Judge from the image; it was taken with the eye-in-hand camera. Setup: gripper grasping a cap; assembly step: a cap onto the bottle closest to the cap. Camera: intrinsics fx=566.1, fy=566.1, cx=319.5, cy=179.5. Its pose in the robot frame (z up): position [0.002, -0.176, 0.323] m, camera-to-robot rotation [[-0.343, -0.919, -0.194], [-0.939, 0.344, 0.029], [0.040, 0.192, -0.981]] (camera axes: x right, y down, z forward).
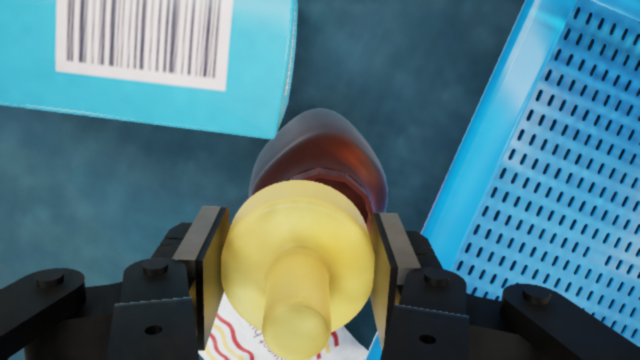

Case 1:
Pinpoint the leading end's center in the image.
(298, 247)

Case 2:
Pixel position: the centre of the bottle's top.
(323, 226)

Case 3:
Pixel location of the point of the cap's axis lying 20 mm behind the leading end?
(298, 279)

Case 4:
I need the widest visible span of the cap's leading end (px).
142

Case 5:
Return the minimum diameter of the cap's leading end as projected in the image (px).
130

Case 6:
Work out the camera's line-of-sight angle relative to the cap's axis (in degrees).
24

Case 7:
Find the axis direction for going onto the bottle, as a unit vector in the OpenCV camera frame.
[-0.04, -0.19, 0.98]

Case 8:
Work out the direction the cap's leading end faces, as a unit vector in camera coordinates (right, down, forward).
[-0.03, -0.29, 0.96]

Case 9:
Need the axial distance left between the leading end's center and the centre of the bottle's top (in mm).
21.8

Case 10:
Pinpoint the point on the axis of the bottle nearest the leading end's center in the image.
(326, 246)

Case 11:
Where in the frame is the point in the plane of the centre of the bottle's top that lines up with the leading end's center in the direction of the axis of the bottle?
(298, 226)

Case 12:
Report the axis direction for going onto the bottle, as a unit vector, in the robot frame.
[0.00, 0.00, -1.00]

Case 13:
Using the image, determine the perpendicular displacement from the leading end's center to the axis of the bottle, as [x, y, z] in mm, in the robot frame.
[-2.7, -7.5, 0.0]

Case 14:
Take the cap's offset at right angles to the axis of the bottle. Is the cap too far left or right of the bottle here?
left

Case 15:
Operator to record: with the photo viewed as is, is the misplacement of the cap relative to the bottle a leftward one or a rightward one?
Leftward

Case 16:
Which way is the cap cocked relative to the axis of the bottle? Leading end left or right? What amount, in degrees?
1° right

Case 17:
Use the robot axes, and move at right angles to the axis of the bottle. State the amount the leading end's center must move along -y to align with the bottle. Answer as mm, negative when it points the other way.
7.5

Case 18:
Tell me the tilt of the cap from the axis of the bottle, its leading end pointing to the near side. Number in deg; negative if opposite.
6

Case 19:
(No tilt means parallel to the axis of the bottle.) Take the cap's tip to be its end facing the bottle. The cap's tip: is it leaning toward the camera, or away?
toward

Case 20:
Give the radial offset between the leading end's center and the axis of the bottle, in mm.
8.0
